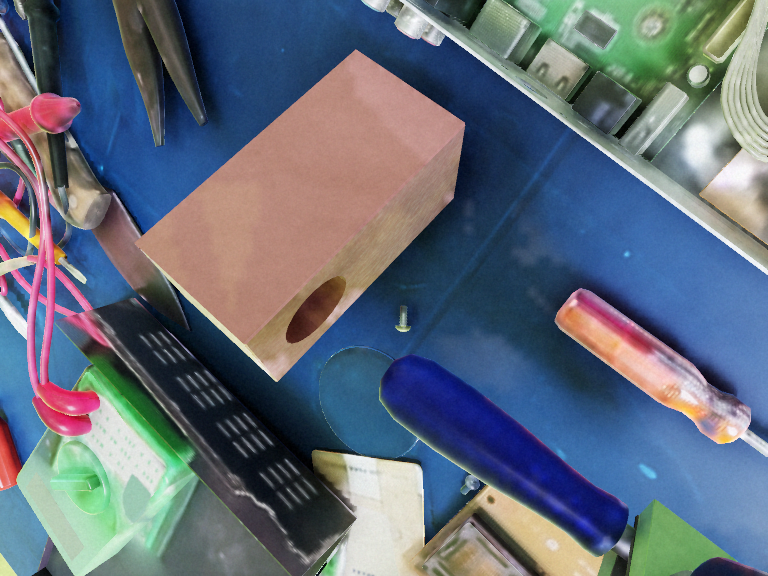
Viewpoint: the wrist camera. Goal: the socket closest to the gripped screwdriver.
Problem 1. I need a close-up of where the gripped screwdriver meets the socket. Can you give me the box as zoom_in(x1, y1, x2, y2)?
zoom_in(250, 176, 650, 576)
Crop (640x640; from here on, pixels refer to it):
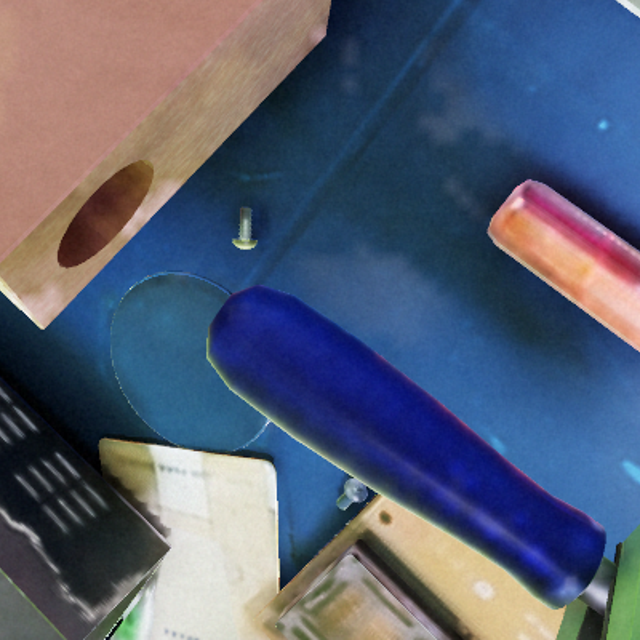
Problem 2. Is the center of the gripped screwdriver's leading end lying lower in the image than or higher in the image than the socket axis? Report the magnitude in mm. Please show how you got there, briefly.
Leading end at (220, 311), socket at (107, 214)
Gap along the axis ≈ 26.4 mm
Pushed straight in, it lands at (107, 214)
Its miss has a component of 0.2 px up in the image
Scale that way ≈ 5.73 px/mm
Offset = 0.2 / 5.73 = 0.0 mm
Answer: 0.0 mm
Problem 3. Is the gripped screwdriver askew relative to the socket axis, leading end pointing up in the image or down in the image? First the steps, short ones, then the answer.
Leading end at (220, 311)
50 mm back along its center line: (473, 493)
If it were straight, that would be at (464, 521)
The difference has a component of 28.0 px up in the image
At about 6.4 px/mm, that's 28.0 / 6.4 = 4.4 mm
Its back end leans asin(4.4 / 50) = 5° that way, so its leading end points down in the image
Answer: down
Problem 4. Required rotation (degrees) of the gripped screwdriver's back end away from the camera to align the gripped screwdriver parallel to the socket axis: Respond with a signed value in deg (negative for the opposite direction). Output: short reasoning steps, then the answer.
If it were straight, the gripped screwdriver would be seen about 80° from end-on
It's seen about 87° from end-on
Its back end leans 87 - 80 = 7° farther from the camera, so its leading end points closer to the camera
Answer: -7
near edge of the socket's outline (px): (88, 198)
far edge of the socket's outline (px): (123, 228)
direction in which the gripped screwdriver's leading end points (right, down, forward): [-0.81, -0.57, 0.13]
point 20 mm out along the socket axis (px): (191, 287)
